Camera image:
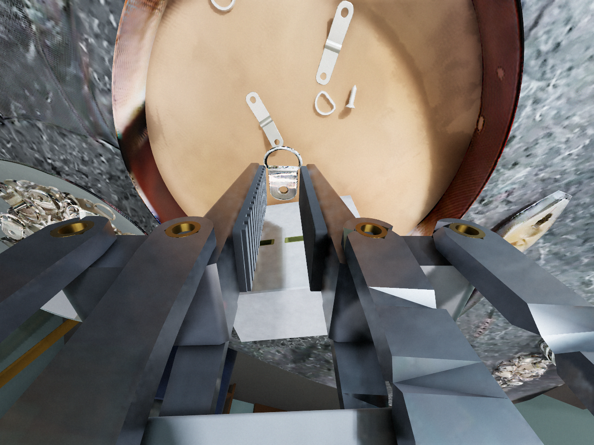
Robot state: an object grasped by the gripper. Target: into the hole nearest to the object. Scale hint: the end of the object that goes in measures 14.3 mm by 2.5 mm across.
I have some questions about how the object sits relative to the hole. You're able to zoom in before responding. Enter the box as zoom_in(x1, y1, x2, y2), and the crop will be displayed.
zoom_in(190, 90, 350, 250)
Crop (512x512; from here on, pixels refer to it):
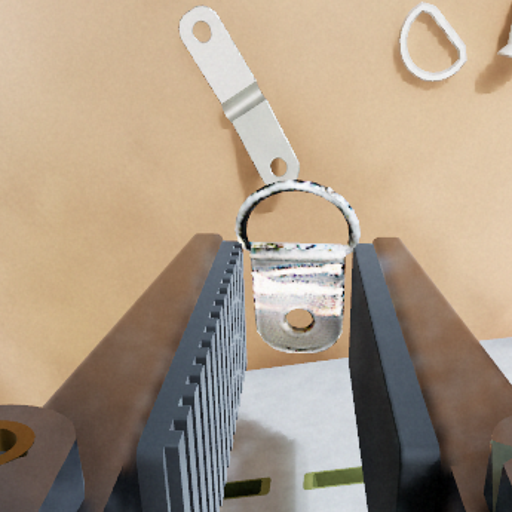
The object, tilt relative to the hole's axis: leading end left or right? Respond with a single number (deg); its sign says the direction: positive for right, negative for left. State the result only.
-8
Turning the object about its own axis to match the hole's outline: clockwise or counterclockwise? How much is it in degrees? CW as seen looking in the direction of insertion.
2 degrees counterclockwise
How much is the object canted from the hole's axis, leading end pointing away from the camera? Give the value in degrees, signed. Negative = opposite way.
+13
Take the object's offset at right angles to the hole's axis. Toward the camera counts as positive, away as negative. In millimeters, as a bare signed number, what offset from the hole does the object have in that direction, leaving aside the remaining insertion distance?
-1.0
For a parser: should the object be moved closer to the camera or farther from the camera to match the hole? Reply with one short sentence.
It should be moved closer to the camera.
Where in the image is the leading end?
(300, 351)
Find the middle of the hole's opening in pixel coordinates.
(355, 475)
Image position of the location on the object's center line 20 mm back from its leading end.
(298, 247)
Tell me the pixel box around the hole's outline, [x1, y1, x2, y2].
[312, 463, 399, 487]
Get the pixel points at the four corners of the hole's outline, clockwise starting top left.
(313, 473), (397, 463), (399, 477), (312, 487)
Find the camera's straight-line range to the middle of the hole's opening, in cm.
13.5 cm
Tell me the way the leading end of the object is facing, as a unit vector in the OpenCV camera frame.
[-0.03, 0.71, 0.70]
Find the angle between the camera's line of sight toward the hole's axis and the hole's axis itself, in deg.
54
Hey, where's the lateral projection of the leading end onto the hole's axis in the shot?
(333, 348)
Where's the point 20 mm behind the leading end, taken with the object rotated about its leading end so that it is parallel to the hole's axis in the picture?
(276, 236)
